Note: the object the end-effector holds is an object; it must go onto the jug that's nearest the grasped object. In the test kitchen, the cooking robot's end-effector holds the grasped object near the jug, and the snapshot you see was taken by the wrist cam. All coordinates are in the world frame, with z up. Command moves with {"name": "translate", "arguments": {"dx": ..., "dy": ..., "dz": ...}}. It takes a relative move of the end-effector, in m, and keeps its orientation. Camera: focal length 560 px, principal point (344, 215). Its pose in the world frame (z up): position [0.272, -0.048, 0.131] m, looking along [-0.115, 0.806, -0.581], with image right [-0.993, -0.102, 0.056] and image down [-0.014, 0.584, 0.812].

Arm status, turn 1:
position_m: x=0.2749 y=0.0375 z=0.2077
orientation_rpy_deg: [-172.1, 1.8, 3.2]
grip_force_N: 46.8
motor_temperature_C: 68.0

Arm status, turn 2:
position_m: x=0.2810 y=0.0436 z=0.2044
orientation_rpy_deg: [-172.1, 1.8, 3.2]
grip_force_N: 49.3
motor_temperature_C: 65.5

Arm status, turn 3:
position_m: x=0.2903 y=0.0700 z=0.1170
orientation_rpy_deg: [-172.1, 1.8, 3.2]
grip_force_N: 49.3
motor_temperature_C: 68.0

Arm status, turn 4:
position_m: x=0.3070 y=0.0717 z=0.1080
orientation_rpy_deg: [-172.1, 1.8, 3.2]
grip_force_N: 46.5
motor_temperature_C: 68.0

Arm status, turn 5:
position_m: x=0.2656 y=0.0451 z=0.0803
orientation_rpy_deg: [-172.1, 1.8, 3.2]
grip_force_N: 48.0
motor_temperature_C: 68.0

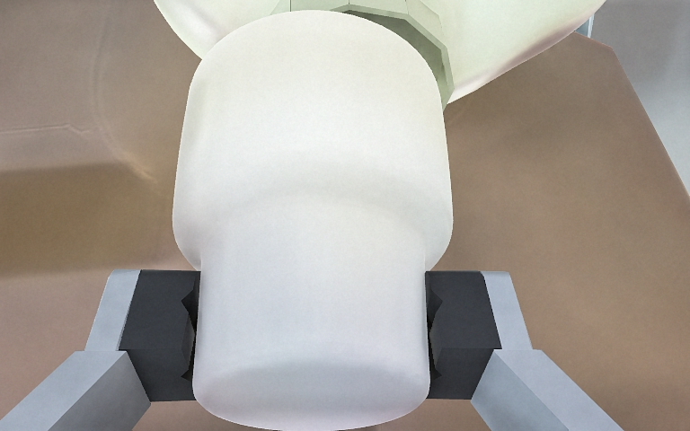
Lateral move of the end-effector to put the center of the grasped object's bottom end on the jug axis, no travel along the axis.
{"name": "translate", "arguments": {"dx": -0.0095, "dy": 0.0026, "dz": 0.0000}}
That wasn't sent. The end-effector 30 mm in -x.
{"name": "translate", "arguments": {"dx": -0.0300, "dy": 0.0000, "dz": 0.0000}}
